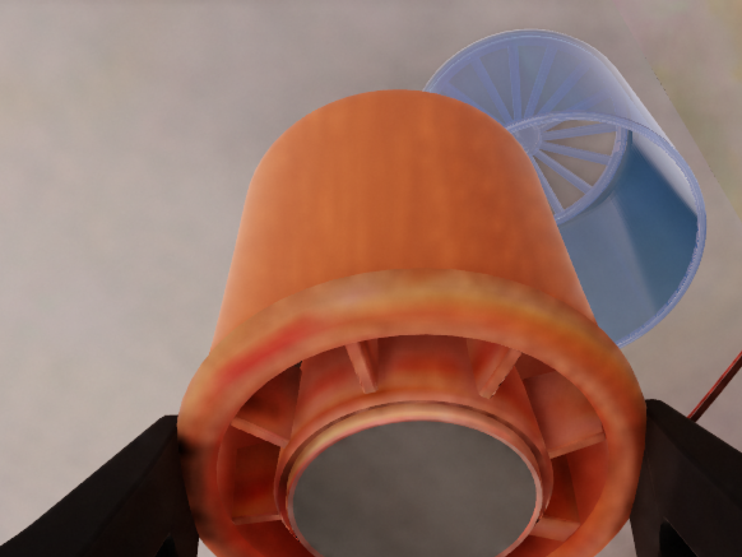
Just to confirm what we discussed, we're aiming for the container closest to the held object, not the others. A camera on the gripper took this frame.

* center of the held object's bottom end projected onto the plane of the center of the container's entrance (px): (390, 175)
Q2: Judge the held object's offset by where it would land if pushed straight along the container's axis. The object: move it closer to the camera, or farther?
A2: Farther
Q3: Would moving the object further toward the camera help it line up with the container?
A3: No
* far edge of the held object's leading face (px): (426, 334)
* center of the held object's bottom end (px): (394, 225)
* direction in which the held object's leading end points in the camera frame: [-0.03, -0.62, 0.78]
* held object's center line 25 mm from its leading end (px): (401, 321)
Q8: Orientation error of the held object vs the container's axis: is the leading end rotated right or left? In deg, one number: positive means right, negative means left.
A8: 1
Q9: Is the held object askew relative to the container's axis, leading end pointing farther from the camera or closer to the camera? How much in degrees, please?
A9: 6° closer
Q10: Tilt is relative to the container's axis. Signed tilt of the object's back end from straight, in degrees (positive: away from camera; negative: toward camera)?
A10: +6°
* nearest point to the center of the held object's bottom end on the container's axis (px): (579, 304)
